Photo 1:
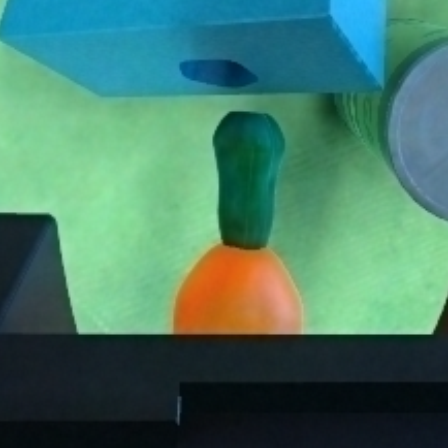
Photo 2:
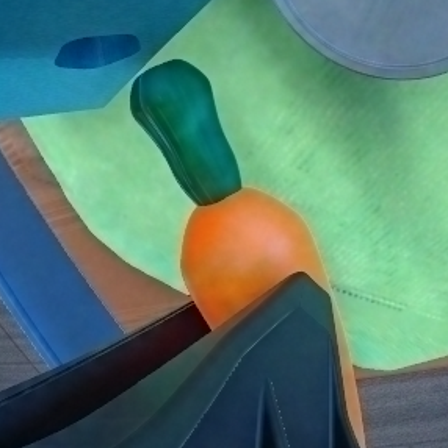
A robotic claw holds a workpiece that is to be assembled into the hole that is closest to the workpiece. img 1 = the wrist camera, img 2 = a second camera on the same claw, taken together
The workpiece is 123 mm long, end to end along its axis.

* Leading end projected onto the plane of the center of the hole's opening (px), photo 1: [252, 88]
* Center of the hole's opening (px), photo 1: [218, 73]
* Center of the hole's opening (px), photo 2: [97, 52]
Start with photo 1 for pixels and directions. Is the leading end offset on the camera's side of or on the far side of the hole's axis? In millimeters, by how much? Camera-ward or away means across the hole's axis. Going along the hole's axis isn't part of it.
7.6 mm to the far side
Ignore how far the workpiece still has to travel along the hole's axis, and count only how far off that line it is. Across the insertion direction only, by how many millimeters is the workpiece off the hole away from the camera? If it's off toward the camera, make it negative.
+7.6 mm
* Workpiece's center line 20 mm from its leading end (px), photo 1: [245, 198]
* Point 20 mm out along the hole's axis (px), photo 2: [114, 144]
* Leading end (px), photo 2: [156, 67]
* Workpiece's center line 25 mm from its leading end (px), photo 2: [207, 175]
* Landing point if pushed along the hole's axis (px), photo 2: [150, 42]
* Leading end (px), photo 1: [249, 111]
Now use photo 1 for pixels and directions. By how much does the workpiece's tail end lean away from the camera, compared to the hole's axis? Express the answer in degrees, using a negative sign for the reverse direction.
+15
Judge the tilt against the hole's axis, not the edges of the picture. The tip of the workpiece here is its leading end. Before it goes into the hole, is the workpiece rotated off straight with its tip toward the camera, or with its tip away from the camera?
It's rotated with its tip toward the camera.
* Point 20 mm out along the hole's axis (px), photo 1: [205, 160]
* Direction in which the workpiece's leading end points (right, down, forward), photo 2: [-0.42, -0.90, -0.12]
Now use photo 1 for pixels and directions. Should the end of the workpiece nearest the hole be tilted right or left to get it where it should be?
right
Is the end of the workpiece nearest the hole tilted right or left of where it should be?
left
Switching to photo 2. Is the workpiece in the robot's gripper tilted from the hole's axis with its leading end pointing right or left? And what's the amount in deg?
13° left
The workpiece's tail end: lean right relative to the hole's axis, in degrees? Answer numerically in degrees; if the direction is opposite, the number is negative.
+13
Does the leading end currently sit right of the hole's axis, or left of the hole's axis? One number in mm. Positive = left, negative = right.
-11.4
